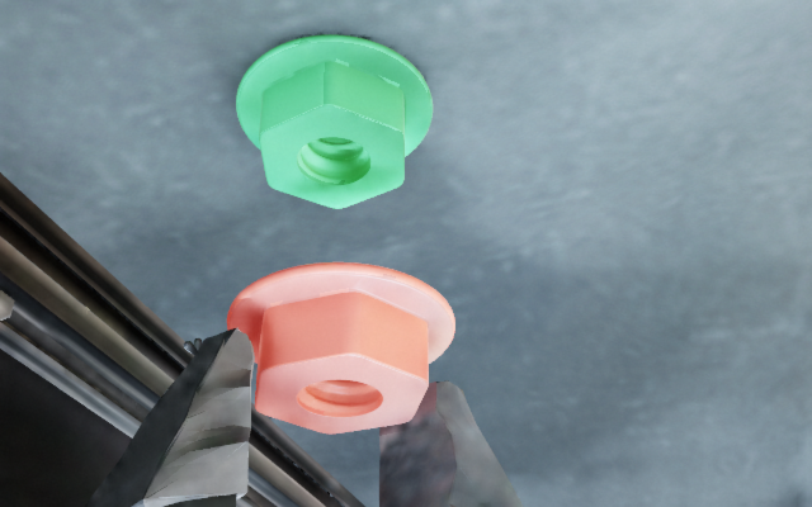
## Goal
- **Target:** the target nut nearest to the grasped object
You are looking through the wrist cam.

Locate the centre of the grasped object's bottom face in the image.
[342, 322]
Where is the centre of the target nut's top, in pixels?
[333, 162]
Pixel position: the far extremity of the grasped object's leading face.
[340, 374]
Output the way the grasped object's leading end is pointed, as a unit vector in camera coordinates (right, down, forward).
[-0.02, -0.82, 0.57]
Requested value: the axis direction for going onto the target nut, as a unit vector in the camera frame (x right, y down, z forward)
[-0.02, -0.82, 0.57]
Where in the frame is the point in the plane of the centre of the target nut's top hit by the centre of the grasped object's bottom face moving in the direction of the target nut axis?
[345, 173]
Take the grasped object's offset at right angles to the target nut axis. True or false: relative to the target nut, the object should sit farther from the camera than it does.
False
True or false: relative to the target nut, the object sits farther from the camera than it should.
True
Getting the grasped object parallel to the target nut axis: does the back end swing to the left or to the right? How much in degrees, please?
0°
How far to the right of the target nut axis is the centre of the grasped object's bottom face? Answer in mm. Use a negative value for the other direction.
+2.1
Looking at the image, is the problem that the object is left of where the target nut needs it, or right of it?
It's right of it.
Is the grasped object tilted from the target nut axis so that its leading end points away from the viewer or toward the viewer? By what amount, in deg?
0°
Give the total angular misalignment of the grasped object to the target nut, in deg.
0
